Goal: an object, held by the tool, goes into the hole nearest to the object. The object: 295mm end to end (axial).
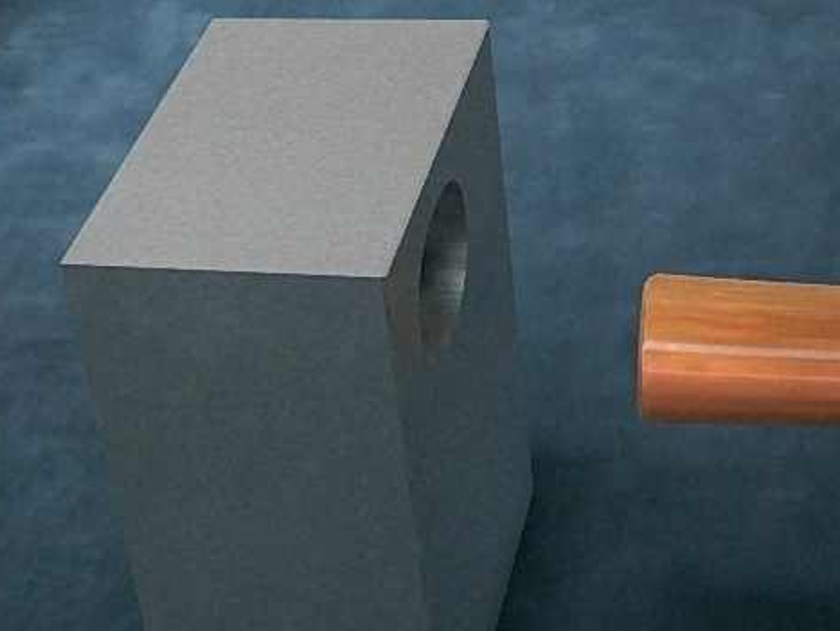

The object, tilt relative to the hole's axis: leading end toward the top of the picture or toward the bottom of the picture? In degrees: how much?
down, 1°
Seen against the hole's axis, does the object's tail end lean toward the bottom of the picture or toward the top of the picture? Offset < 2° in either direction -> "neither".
neither
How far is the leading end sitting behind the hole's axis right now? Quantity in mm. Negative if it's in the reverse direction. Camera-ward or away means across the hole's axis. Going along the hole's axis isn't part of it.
9
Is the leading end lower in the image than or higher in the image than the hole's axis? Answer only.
lower
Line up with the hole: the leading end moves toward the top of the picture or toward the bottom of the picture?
up
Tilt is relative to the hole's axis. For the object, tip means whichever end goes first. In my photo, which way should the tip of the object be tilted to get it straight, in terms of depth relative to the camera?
Away from the camera
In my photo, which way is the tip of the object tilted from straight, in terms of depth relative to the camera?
Toward the camera
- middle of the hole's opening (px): (444, 271)
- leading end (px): (641, 348)
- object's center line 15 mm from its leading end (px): (738, 351)
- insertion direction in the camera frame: [-0.95, -0.04, 0.31]
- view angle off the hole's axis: 77°
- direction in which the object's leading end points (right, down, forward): [-0.98, -0.03, 0.21]
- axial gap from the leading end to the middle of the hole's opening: 30 mm
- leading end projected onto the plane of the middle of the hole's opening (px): (453, 338)
